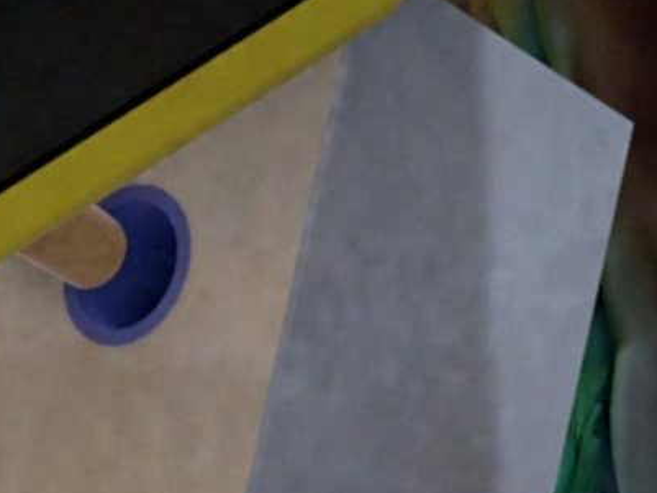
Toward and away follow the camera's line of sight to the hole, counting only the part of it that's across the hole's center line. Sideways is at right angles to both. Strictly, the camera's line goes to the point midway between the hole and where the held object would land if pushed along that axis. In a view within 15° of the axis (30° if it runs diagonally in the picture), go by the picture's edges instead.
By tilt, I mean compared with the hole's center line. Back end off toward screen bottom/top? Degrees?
Toward screen top, 6.0°

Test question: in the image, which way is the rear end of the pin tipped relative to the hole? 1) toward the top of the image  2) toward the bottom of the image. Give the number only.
1

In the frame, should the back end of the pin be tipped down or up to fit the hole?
down

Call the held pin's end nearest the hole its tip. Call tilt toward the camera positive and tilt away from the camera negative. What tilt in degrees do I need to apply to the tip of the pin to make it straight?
+11.7°

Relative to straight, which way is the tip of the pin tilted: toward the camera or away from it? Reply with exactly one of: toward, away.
away
